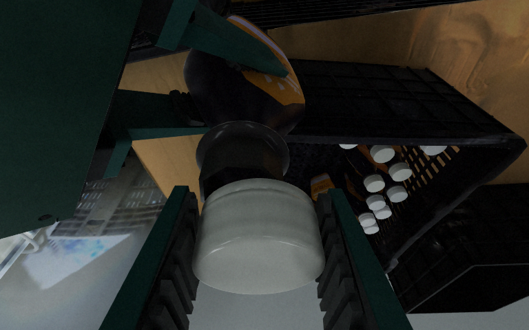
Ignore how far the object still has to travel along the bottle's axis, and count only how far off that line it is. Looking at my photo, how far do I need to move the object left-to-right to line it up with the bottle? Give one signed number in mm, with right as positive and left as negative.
-6.2 mm
